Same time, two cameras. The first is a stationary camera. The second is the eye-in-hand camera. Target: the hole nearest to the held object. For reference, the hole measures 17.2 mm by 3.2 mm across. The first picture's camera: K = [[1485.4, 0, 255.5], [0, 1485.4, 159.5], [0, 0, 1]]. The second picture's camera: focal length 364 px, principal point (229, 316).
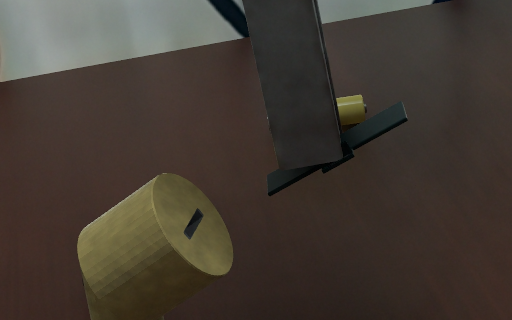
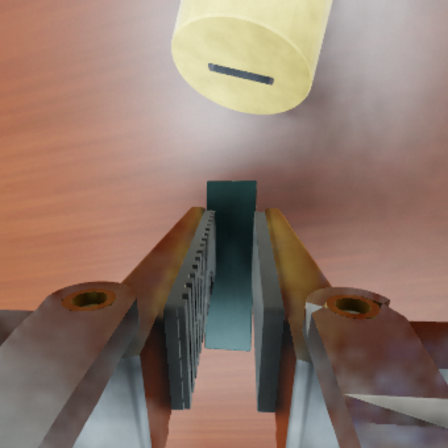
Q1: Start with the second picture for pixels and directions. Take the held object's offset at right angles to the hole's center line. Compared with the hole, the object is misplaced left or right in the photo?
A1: Right

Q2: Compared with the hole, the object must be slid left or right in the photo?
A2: Left

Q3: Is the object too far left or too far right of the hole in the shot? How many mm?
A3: Right, 4.8 mm

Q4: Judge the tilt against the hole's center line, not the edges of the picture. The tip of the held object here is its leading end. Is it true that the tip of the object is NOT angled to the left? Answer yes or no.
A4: no

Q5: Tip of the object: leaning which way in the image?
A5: Left

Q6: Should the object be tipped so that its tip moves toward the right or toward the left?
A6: Its tip should move toward the right.

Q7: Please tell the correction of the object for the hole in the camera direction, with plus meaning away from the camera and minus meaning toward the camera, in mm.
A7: -4.1 mm

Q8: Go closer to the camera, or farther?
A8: Closer.

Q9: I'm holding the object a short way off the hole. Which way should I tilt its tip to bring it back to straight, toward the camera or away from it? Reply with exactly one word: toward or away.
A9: away

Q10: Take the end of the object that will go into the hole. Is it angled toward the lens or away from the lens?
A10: Toward the lens

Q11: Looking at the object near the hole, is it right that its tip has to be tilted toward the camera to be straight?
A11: No
